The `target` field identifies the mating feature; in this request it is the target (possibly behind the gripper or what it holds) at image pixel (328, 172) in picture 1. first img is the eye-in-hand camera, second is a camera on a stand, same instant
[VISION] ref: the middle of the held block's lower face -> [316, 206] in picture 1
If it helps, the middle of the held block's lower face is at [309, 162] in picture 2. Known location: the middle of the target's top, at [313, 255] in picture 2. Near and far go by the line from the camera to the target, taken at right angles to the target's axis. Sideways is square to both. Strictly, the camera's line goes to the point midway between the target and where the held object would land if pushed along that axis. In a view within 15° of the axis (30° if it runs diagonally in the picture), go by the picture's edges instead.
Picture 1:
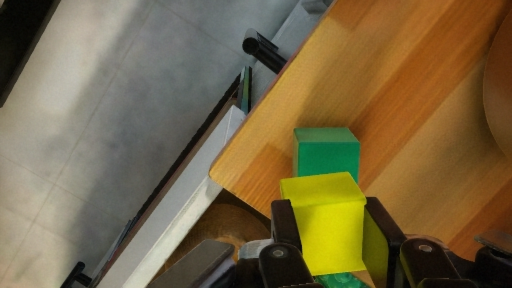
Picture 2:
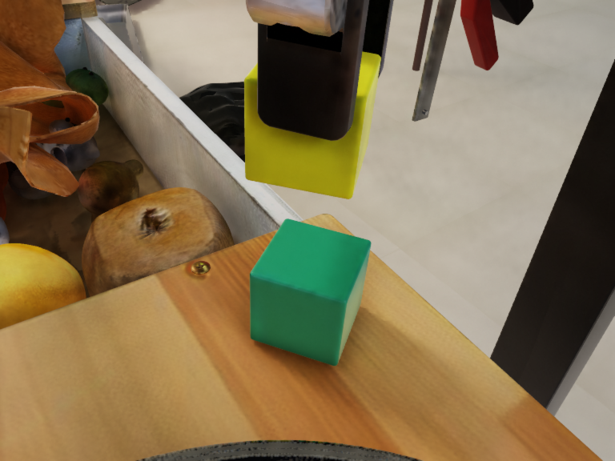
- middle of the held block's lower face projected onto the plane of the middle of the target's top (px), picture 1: [309, 184]
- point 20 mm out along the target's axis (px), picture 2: [318, 201]
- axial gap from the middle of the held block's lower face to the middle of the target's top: 25.6 mm
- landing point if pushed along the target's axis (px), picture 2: [304, 232]
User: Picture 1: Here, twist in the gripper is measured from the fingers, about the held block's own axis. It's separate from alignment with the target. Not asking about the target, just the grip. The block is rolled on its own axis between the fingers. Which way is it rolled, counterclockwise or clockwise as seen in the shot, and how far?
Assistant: Counterclockwise, 5.2°
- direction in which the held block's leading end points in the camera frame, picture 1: [-0.02, -0.28, 0.96]
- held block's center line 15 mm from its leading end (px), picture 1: [322, 222]
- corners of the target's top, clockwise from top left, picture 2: [285, 216], [372, 239], [346, 302], [248, 273]
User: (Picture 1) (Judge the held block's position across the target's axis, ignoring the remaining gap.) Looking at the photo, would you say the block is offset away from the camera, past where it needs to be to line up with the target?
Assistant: Yes
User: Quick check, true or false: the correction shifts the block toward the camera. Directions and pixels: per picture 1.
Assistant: True
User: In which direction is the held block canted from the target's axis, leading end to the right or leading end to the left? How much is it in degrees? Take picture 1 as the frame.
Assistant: 1.0° left
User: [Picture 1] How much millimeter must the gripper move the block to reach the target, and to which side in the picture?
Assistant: 10.8 mm to the right
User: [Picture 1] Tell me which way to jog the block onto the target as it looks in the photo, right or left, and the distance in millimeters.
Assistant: Right, 10.8 millimeters
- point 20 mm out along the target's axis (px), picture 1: [336, 188]
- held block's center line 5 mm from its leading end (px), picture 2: [310, 147]
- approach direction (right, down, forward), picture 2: [-0.06, 0.78, 0.63]
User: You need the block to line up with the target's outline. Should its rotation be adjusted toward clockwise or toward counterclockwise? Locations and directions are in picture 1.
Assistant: It should be adjusted toward clockwise.
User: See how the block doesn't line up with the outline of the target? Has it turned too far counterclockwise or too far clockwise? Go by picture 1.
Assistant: counterclockwise
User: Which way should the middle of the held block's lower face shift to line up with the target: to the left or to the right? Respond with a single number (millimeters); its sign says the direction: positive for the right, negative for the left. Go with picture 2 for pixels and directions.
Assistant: +3.3
